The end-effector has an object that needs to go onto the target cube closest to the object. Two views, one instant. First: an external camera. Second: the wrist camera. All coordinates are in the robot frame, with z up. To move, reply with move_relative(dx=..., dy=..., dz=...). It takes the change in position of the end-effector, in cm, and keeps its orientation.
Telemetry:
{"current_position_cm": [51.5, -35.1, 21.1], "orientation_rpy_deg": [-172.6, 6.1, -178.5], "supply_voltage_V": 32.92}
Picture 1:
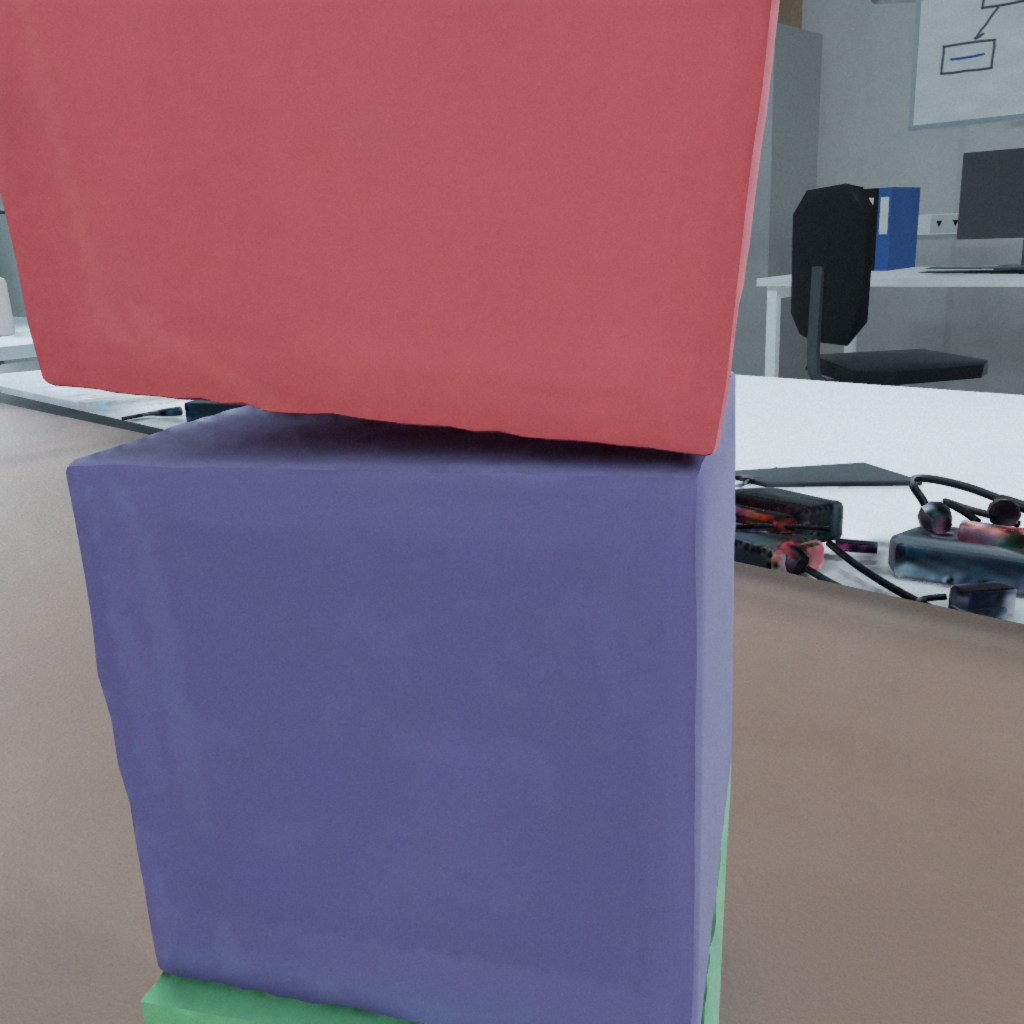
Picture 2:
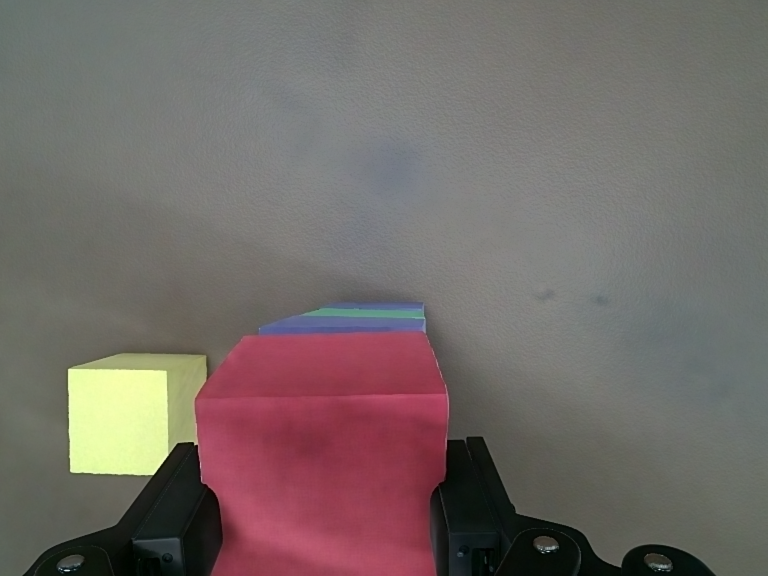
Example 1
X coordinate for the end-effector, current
51.5 cm

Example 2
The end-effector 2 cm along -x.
move_relative(dx=-2.0, dy=0.0, dz=0.0)
